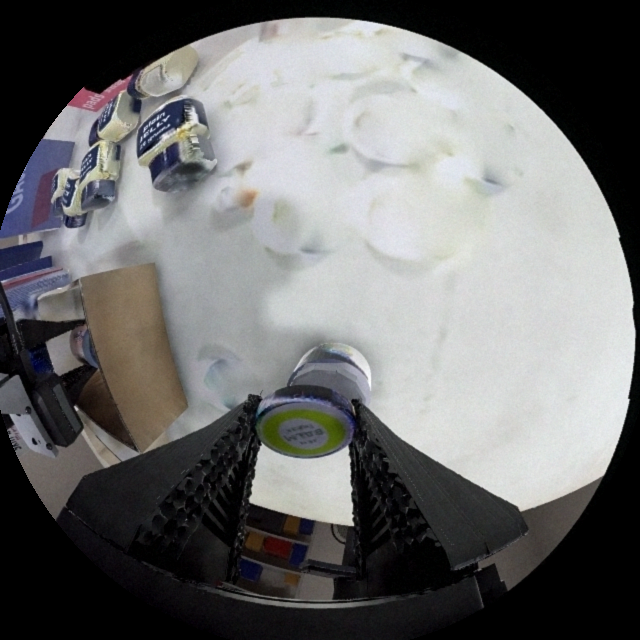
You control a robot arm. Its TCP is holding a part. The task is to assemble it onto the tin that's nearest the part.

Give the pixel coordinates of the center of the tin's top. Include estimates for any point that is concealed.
(325, 404)
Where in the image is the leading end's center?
(305, 421)
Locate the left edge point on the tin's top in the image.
(286, 391)
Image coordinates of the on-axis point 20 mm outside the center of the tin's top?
(315, 436)
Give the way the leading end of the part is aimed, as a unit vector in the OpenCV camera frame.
[0.00, -0.42, 0.91]
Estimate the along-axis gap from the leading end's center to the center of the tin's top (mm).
10 mm
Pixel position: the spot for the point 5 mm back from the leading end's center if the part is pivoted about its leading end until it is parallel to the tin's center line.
(302, 429)
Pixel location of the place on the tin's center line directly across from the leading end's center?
(320, 419)
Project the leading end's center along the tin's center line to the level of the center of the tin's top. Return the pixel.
(310, 406)
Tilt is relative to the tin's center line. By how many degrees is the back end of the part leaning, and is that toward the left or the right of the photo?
12°, toward the right.
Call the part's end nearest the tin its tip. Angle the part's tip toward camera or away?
away
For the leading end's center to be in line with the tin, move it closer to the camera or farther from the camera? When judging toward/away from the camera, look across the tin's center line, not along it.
Closer
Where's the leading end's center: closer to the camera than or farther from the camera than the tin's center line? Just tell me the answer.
Farther
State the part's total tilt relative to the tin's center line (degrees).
13 deg
